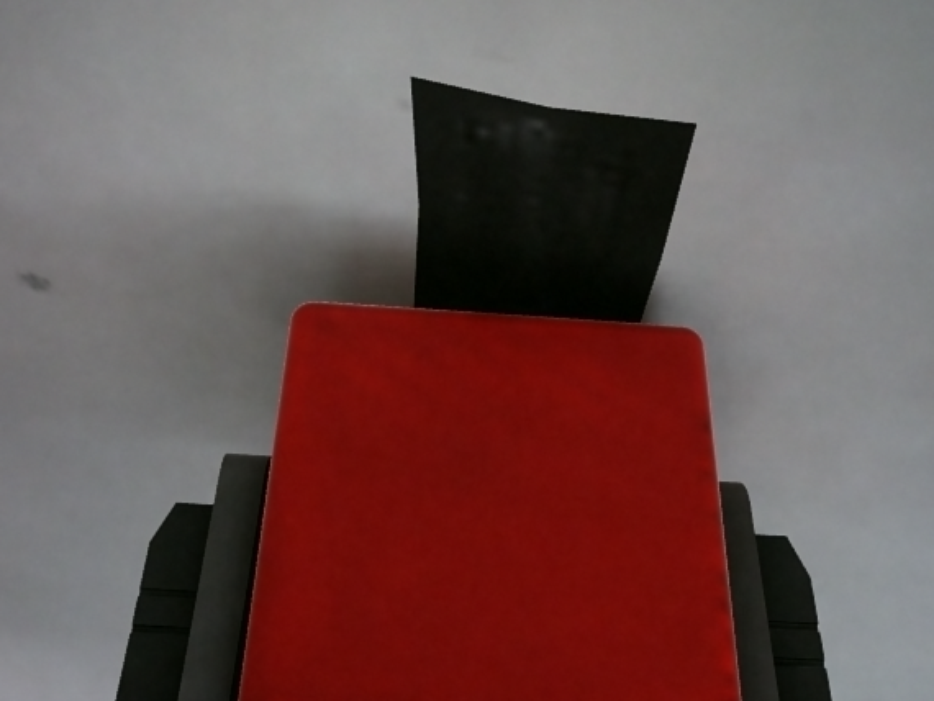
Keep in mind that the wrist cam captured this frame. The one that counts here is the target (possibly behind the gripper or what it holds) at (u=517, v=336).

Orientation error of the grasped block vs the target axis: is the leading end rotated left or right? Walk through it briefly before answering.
Leading end at (481, 407)
30 mm back along its center line: (476, 637)
If it were straight, that would be at (428, 628)
The difference has a component of 48.5 px right
At about 8.75 px/mm, that's 48.5 / 8.75 = 5.5 mm
Its rear end leans asin(5.5 / 30) = 11° that way, so its leading end points left
=> left
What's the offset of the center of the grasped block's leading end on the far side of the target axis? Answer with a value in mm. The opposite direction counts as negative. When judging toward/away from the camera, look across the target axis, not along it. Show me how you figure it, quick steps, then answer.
Leading end at (481, 407), target at (517, 336)
Gap along the axis ≈ 10.1 mm
Pushed straight on, it lands at (496, 344)
Its miss has a component of 11.9 px away from the camera
Scale that way ≈ 4.2 px/mm
Offset = 11.9 / 4.2 = 2.8 mm
=> 2.8
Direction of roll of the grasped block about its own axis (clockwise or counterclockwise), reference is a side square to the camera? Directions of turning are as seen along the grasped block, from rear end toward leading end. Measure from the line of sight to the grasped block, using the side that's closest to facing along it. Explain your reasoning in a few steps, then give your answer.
Across its leading end, its midline runs from (302, 395) to (658, 418)
Square to the camera, that would run from (303, 402) to (661, 411)
So it's rolled about 5° clockwise
=> clockwise
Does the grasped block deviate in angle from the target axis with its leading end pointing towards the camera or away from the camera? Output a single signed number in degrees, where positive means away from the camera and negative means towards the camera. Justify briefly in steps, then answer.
If it were straight, the grasped block would be seen about 59° from end-on
It's seen about 61° from end-on
Its rear end leans 61 - 59 = 2° away from the camera, so its leading end points towards the camera
=> -2
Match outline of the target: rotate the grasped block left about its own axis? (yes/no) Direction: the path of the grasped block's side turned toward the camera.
yes
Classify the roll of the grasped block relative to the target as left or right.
right
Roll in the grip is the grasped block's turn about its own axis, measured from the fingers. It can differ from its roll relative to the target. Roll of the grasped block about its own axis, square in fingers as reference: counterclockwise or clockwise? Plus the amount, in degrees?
1° clockwise
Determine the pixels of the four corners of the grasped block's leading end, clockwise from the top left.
(293, 292), (704, 320), (623, 494), (308, 475)
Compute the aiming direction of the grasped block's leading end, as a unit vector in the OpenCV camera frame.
[0.03, -0.83, 0.56]
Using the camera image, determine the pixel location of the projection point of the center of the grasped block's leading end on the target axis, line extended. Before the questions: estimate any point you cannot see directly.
(502, 400)
